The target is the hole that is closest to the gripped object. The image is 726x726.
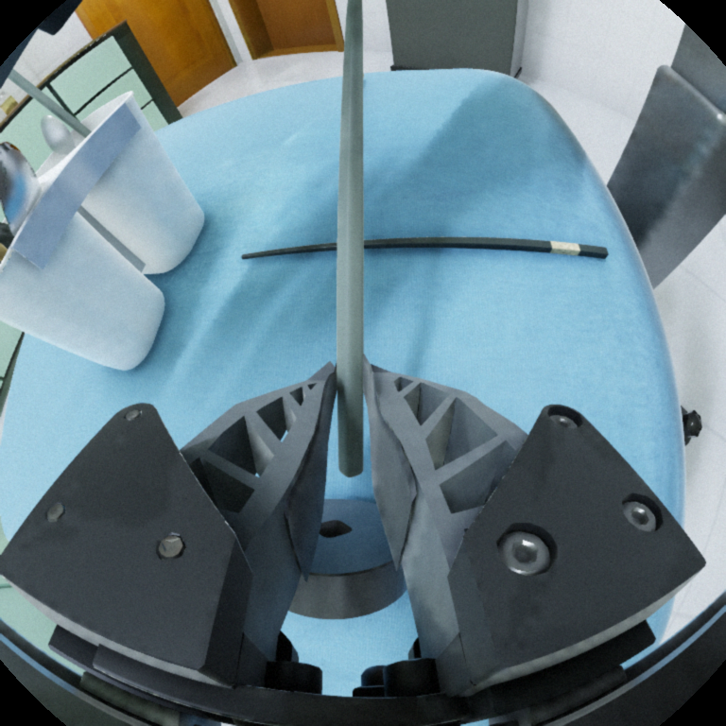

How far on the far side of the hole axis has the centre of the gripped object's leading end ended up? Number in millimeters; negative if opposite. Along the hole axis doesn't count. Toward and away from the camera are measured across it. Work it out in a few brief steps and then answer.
Leading end at (351, 473), hole at (332, 528)
Gap along the axis ≈ 22.4 mm
Pushed straight in, it lands at (351, 532)
Its miss has a component of 4.3 px nearer to the camera
Scale that way ≈ 1.3 px/mm
Offset = 4.3 / 1.3 = 3.3 mm
Answer: -3.3
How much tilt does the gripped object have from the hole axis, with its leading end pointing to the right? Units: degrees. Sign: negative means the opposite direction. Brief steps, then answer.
Leading end at (351, 473)
50 mm back along its center line: (350, 316)
If it were straight, that would be at (351, 318)
The difference has a component of 2.8 px to the left
At about 3.3 px/mm, that's 2.8 / 3.3 = 0.8 mm
Its rear end leans asin(0.8 / 50) = 1° that way, so its leading end points to the right
Answer: 1
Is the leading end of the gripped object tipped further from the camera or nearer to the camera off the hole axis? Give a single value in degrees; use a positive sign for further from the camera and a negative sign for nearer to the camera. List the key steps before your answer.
If it were straight, the gripped object would be seen about 72° from end-on
It's seen about 60° from end-on
Its rear end leans 72 - 60 = 12° nearer to the camera, so its leading end points further from the camera
Answer: 12
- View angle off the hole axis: 62°
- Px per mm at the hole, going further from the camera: 1.3
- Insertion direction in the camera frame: [-0.01, 1.00, -0.03]
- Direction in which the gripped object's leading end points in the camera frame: [0.00, 0.98, 0.19]
